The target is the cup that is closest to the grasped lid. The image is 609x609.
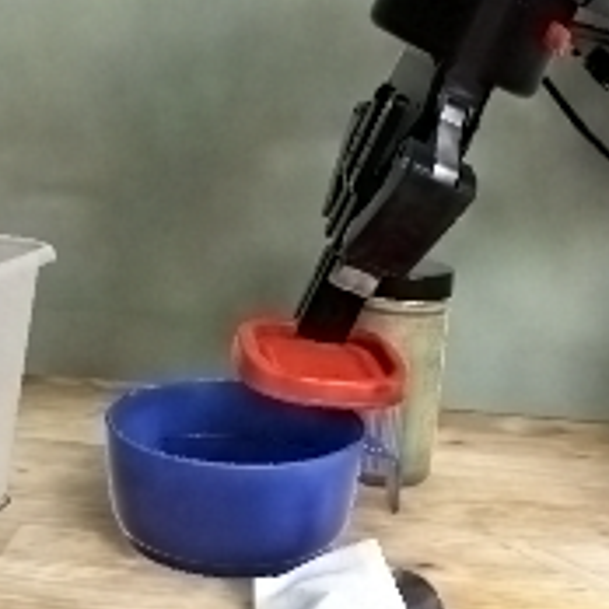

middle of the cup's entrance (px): (235, 417)
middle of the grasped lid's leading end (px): (314, 370)
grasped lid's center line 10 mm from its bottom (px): (318, 346)
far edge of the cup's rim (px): (241, 380)
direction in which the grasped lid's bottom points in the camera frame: [-0.12, 0.91, 0.39]
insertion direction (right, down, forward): [-0.03, 0.95, 0.30]
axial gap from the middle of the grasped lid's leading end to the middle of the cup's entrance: 24.4 mm
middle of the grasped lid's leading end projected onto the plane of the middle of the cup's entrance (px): (310, 427)
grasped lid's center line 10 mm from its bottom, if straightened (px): (315, 345)
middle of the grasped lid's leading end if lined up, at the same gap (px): (238, 361)

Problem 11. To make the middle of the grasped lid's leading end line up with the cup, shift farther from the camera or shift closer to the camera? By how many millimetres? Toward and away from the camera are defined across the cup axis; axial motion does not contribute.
Hard to tell from this view: probably between 1.0 mm farther and 19.0 mm farther. A closer look or another angle would help.

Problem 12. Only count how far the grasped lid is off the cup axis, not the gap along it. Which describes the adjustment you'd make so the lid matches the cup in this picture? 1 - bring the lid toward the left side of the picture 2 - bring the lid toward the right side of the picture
1

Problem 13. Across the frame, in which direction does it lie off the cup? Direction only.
right

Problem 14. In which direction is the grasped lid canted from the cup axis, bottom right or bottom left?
left

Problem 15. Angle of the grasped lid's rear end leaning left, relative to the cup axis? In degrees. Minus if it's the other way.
-5

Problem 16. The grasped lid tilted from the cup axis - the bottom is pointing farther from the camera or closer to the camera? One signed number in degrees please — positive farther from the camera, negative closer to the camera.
5

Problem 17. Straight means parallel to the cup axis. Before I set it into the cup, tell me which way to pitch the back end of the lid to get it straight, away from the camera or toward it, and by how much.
Away from the camera by 5°
